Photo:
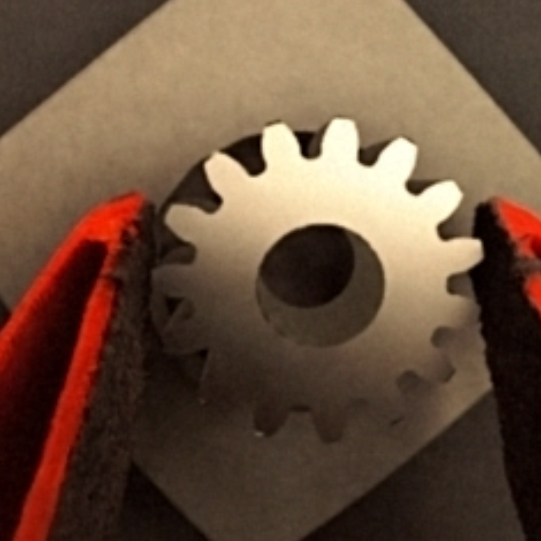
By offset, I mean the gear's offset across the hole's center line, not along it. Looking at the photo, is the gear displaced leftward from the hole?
No
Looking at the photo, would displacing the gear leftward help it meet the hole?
Yes
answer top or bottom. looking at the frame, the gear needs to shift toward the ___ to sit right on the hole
bottom
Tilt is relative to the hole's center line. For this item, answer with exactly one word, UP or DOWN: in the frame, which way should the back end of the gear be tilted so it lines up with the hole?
UP
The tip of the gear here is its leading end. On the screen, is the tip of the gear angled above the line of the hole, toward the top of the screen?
Yes
